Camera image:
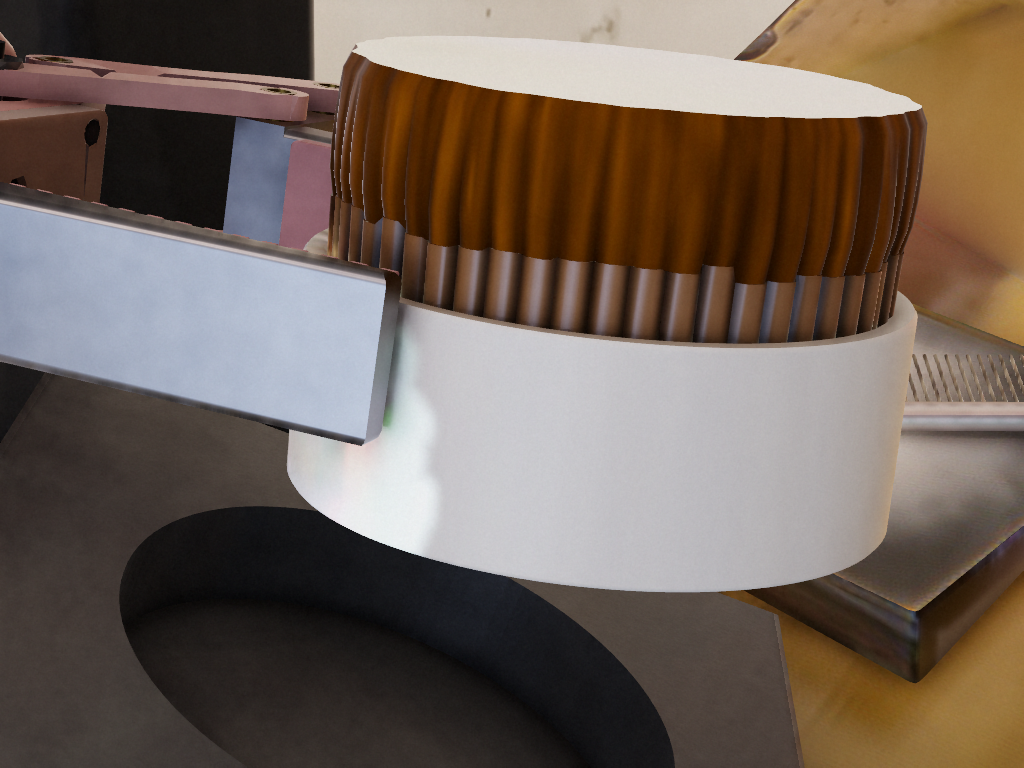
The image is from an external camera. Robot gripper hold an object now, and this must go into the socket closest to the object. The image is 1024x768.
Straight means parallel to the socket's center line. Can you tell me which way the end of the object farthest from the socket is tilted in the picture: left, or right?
Left
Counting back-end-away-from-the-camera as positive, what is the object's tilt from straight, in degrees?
5 degrees
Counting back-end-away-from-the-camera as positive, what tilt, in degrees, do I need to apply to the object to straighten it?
-5 degrees
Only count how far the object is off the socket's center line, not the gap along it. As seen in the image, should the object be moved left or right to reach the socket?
Left
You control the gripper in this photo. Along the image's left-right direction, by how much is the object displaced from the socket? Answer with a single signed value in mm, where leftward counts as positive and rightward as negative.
-13.3 mm
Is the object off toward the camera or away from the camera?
toward the camera
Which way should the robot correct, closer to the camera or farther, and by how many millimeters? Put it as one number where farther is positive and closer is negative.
+3.6 mm
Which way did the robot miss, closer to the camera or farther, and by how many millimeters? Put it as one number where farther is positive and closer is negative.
-3.6 mm
